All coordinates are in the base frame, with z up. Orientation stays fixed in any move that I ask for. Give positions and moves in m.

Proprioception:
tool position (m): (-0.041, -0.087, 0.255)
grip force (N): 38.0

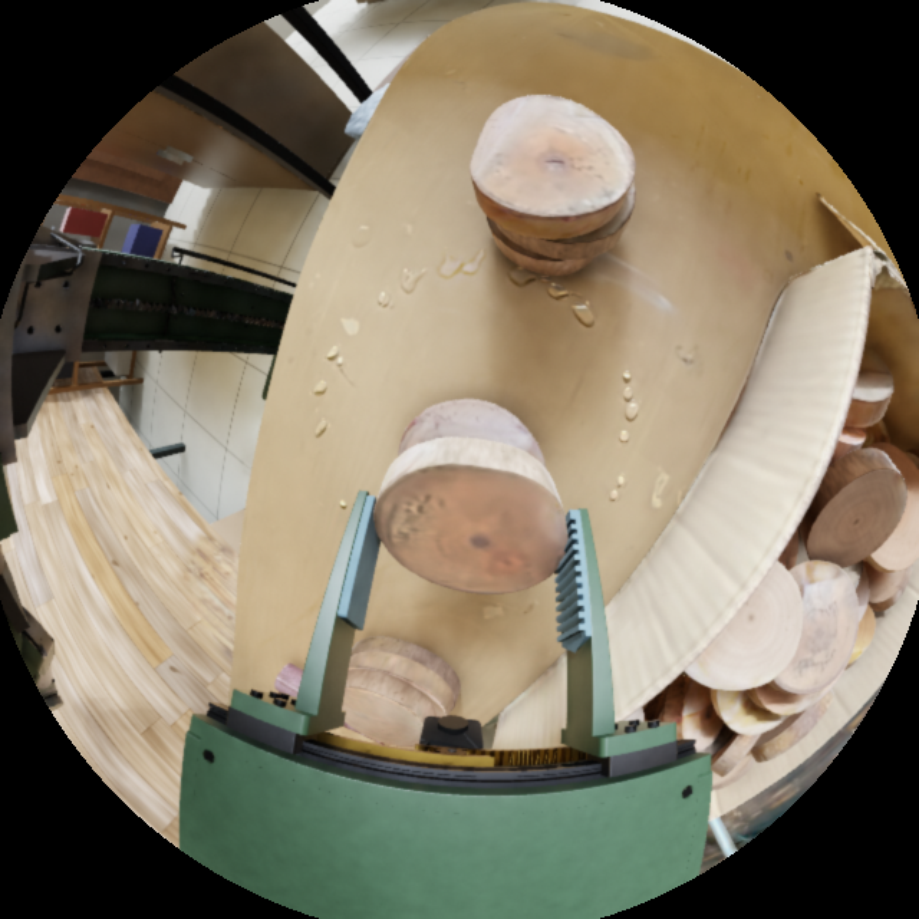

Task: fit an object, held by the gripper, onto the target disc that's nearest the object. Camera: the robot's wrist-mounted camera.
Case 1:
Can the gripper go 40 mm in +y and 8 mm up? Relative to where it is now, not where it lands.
(0.000, 0.040, 0.008)
